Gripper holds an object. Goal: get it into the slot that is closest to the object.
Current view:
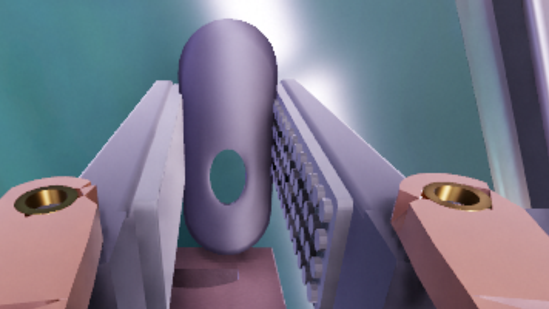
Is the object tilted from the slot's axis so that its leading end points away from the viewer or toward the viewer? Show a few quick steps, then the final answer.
If it were straight, the object would be seen about 56° from end-on
It's seen about 66° from end-on
Its rear end leans 66 - 56 = 10° away from the viewer, so its leading end points toward the viewer
Answer: toward

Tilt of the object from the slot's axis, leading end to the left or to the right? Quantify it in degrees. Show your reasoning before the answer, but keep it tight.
Leading end at (227, 252)
50 mm back along its center line: (227, 52)
If it were straight, that would be at (233, 54)
The difference has a component of 4.6 px to the left
At about 4.54 px/mm, that's 4.6 / 4.54 = 1.0 mm
Its rear end leans asin(1.0 / 50) = 1° that way, so its leading end points to the right
Answer: right, 1 degree

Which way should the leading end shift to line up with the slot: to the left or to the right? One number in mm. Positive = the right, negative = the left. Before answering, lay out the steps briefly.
Leading end at (227, 252), slot at (192, 278)
Gap along the axis ≈ 5.5 mm
Pushed straight in, it lands at (226, 268)
Its miss has a component of 33.6 px to the right
Scale that way ≈ 3.64 px/mm
Offset = 33.6 / 3.64 = 9.2 mm
Answer: -9.2

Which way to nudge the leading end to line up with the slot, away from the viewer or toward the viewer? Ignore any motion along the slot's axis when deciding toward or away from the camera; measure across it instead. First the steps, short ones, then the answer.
Leading end at (227, 252), slot at (192, 278)
Gap along the axis ≈ 5.5 mm
Pushed straight in, it lands at (226, 268)
Its miss has a component of 10.1 px away from the viewer
Scale that way ≈ 2.23 px/mm
Offset = 10.1 / 2.23 = 4.5 mm
Answer: toward
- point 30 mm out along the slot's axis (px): (190, 175)
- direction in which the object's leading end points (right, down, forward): [0.01, 0.94, 0.34]
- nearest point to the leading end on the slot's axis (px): (192, 261)
